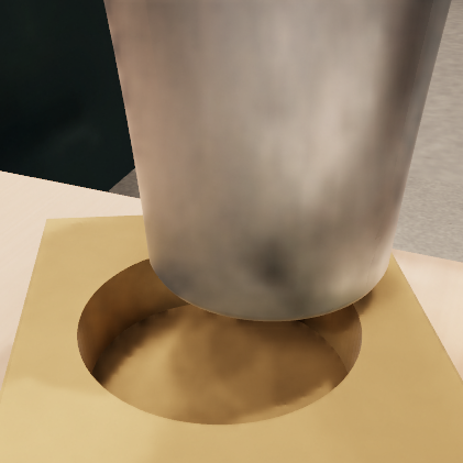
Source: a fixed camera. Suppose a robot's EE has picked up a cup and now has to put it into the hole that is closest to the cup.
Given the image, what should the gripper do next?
Shift the cup 11.2 mm to the left and 22.4 mm nearer to the camera. Then push it straight in.
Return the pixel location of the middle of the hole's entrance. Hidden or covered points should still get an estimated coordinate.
[219, 320]
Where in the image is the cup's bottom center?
[267, 254]
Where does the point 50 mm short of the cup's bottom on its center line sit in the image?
[274, 43]
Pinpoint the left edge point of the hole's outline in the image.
[79, 316]
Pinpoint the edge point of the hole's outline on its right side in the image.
[362, 324]
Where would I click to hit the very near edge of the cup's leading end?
[268, 325]
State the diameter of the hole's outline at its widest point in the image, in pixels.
285 px
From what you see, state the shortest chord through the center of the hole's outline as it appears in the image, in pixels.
177 px
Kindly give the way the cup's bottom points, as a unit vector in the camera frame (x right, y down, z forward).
[0.02, 0.77, 0.64]
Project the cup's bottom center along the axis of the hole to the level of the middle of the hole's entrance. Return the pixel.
[266, 269]
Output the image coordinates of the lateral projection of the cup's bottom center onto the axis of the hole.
[219, 304]
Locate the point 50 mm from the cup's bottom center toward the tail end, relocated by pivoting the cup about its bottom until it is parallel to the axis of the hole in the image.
[279, 44]
